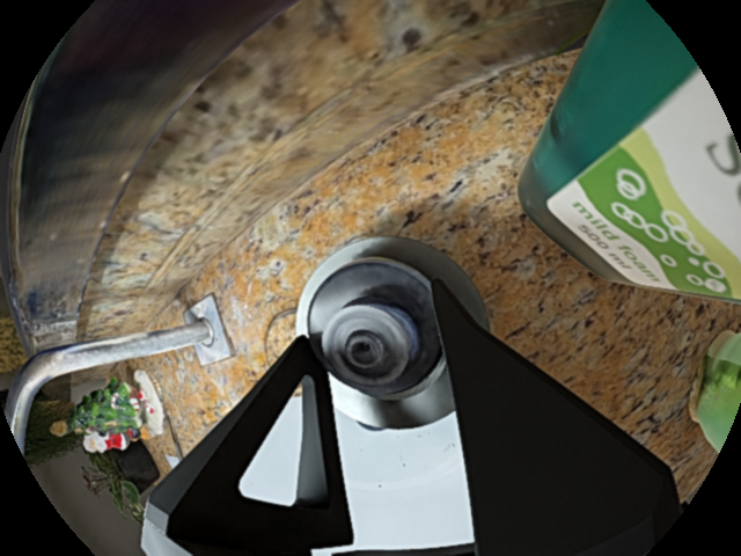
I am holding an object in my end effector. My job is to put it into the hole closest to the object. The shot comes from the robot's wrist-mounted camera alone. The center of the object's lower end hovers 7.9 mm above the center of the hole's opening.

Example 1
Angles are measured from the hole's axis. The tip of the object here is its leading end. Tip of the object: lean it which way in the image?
Right

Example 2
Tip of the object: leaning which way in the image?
Left
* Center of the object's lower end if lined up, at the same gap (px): [377, 347]
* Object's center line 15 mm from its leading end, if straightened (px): [361, 338]
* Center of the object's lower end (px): [376, 328]
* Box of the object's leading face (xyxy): [312, 257, 447, 387]
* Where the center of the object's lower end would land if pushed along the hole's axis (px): [382, 323]
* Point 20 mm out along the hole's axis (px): [366, 358]
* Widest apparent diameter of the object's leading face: 139 px
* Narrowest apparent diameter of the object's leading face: 126 px

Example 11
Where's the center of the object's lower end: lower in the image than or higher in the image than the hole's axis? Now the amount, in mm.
Higher, 7.1 mm
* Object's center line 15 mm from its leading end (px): [365, 345]

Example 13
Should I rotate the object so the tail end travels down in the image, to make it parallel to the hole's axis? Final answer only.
No

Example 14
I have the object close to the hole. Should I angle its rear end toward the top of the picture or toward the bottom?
Top
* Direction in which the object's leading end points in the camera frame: [0.24, -0.19, 0.95]
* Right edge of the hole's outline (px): [449, 346]
